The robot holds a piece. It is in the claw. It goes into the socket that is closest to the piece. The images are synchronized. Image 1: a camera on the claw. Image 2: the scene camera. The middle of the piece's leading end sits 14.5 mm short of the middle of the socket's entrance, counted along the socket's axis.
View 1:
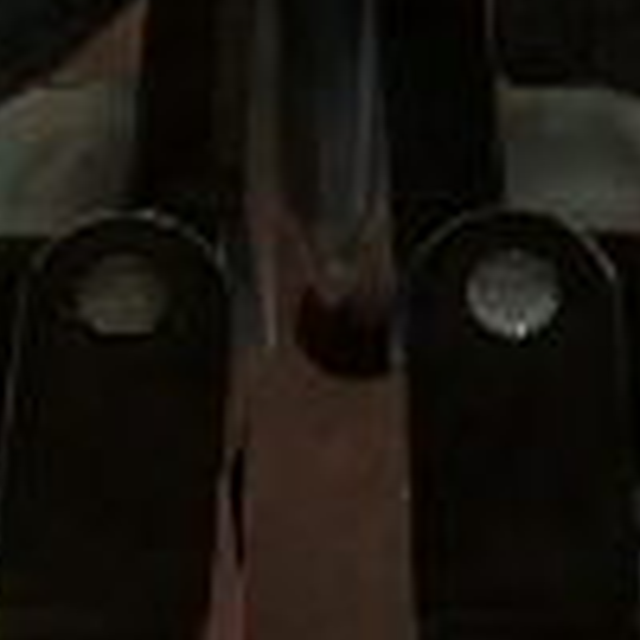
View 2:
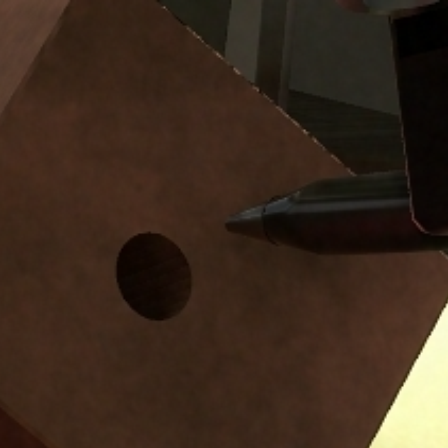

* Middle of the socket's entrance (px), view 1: [357, 322]
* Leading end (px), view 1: [334, 297]
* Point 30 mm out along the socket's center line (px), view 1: [392, 184]
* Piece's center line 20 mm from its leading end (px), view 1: [332, 163]
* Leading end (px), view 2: [231, 224]
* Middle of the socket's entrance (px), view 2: [154, 276]
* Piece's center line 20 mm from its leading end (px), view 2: [331, 216]
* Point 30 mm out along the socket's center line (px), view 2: [279, 227]
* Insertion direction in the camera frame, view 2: [-0.57, 0.19, 0.80]
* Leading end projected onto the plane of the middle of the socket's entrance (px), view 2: [171, 248]
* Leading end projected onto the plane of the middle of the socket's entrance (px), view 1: [320, 358]

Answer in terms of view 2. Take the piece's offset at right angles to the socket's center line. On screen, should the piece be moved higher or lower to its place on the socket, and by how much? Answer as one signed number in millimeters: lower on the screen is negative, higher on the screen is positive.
-3 mm

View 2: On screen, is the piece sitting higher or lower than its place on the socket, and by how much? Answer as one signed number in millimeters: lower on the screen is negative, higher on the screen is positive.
+3 mm

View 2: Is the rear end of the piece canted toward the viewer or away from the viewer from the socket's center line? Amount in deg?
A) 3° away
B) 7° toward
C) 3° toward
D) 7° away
A

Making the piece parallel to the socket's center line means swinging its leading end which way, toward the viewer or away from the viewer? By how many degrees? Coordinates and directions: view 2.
3° away

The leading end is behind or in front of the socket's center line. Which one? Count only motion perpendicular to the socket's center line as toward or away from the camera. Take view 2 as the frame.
Behind

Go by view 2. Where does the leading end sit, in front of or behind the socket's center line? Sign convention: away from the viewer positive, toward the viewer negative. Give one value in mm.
4
